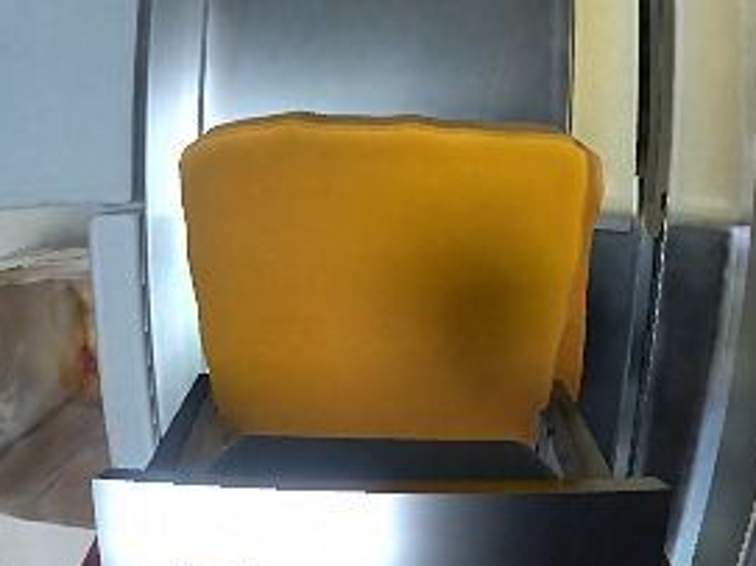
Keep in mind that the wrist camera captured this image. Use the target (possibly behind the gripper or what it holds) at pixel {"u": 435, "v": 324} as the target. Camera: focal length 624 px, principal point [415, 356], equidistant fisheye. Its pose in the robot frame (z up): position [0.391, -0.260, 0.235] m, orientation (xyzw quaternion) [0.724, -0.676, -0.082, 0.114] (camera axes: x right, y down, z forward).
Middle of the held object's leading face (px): [379, 318]
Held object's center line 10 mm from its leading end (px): [378, 343]
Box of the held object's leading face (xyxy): [199, 110, 576, 476]
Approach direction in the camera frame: [-0.03, -0.27, 0.96]
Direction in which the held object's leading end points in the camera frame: [-0.04, -0.51, 0.86]
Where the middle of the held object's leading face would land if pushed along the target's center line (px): [381, 299]
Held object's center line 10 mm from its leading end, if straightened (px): [378, 330]

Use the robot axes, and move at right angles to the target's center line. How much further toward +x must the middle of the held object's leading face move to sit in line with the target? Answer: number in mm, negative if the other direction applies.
-5

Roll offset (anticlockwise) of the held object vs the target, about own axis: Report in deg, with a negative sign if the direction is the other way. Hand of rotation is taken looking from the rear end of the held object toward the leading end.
1

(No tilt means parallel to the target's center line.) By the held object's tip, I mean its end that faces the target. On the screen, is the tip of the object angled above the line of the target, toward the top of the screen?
Yes

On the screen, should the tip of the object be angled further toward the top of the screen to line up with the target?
No

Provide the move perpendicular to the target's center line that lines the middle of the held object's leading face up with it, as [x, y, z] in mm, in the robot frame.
[-5.2, -12.9, 0.0]

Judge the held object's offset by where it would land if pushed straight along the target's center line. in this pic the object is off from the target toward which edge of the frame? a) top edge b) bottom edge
a

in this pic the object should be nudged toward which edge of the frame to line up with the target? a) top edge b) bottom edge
b

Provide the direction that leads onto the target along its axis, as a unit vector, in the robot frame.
[0.00, 0.00, -1.00]
